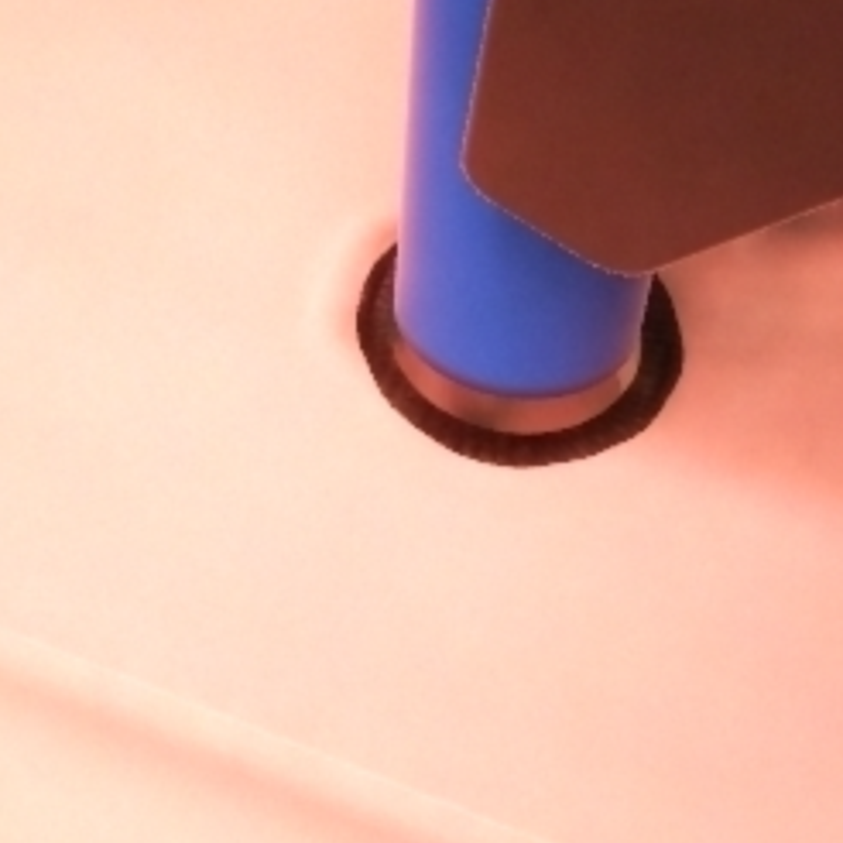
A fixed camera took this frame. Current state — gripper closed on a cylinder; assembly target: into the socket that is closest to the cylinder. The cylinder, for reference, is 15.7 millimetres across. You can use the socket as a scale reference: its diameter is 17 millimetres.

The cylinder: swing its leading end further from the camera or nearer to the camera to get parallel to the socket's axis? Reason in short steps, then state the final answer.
If it were straight, the cylinder would be seen about 36° from end-on
It's seen about 46° from end-on
Its back end leans 46 - 36 = 10° further from the camera, so its leading end points nearer to the camera
Answer: further

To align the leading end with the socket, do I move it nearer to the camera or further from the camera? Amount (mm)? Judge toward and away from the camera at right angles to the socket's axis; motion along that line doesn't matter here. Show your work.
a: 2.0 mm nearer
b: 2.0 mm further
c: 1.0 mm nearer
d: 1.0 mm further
Leading end at (514, 316), socket at (513, 325)
Gap along the axis ≈ 3.9 mm
Pushed straight in, it lands at (508, 348)
Its miss has a component of 23.6 px nearer to the camera
Scale that way ≈ 11.98 px/mm
Offset = 23.6 / 11.98 = 2.0 mm
Answer: b

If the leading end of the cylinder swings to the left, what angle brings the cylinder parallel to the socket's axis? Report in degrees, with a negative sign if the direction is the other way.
2
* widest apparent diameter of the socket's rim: 256 px
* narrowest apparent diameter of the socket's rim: 202 px
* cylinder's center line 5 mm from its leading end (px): (522, 260)
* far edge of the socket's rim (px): (531, 230)
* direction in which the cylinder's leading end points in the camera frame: [0.07, 0.75, 0.66]
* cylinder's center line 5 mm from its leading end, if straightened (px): (523, 270)
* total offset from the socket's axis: 2.0 mm
